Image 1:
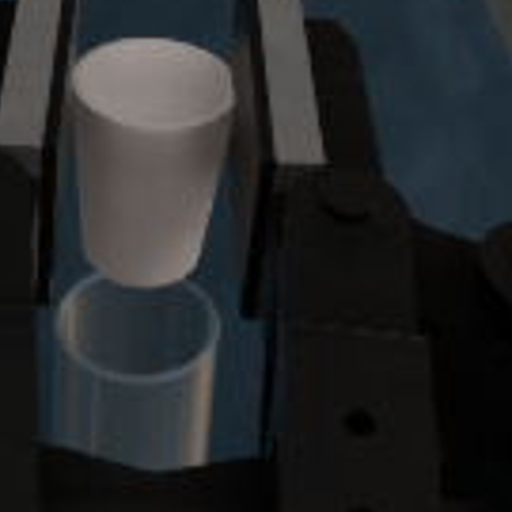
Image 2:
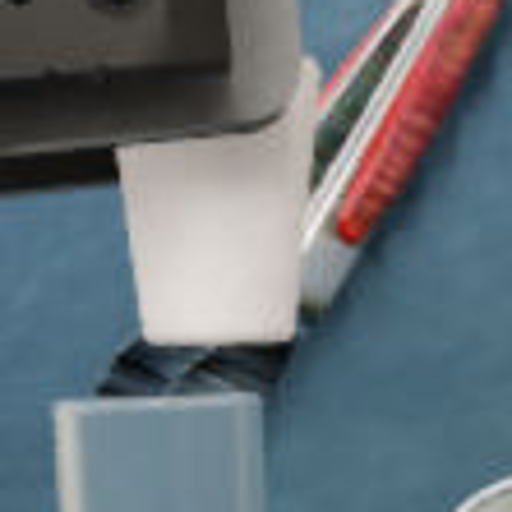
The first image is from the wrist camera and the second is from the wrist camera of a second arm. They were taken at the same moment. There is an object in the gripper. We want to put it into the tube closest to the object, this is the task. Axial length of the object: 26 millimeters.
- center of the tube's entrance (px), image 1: [137, 318]
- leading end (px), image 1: [140, 251]
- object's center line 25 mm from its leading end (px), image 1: [154, 87]
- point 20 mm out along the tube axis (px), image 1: [145, 190]
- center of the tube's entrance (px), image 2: [157, 397]
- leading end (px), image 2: [219, 342]
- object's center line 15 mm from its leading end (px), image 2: [216, 187]
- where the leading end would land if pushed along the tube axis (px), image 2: [221, 394]
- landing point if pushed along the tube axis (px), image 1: [138, 283]
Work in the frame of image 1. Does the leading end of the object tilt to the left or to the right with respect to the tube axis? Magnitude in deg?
left, 1°
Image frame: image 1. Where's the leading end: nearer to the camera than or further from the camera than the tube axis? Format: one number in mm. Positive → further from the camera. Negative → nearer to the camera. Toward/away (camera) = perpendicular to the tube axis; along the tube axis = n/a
7
